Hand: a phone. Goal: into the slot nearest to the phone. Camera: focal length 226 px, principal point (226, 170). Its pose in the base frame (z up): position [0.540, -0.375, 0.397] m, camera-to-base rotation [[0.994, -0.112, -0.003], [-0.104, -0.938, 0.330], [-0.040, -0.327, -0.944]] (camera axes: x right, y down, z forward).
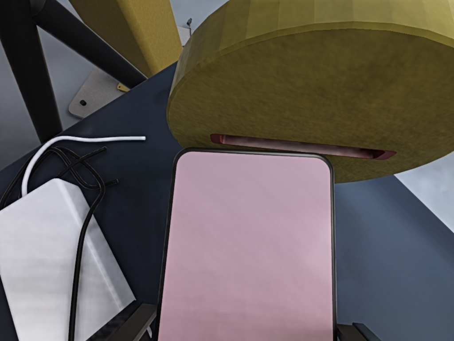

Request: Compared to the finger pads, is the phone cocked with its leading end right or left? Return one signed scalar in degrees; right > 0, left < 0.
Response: 0
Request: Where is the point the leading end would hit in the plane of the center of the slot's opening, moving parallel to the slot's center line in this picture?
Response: (253, 142)
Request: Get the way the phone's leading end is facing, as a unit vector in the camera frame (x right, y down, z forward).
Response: [0.07, -0.98, 0.18]
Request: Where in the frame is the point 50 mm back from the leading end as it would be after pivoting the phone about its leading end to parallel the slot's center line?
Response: (240, 262)
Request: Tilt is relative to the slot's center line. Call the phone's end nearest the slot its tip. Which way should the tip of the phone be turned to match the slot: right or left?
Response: Right
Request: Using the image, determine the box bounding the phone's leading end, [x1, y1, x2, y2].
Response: [182, 145, 325, 156]
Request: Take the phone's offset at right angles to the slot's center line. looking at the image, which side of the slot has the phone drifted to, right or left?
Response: left
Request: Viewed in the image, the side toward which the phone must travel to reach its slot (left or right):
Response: Right
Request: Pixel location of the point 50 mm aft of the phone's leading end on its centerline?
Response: (247, 261)
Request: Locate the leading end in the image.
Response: (252, 150)
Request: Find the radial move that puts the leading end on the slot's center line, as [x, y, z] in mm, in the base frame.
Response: [21.0, -5.0, 0.4]
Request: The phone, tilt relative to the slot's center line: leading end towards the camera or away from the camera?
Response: towards
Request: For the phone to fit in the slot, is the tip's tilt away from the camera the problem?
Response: No
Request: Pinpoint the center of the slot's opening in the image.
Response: (298, 146)
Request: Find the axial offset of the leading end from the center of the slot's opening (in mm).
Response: 4.2 mm
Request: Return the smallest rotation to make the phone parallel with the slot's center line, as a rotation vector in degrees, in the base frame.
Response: [-8, 2, -3]
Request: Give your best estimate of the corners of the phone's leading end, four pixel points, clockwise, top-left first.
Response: (182, 145), (325, 152), (319, 156), (186, 149)
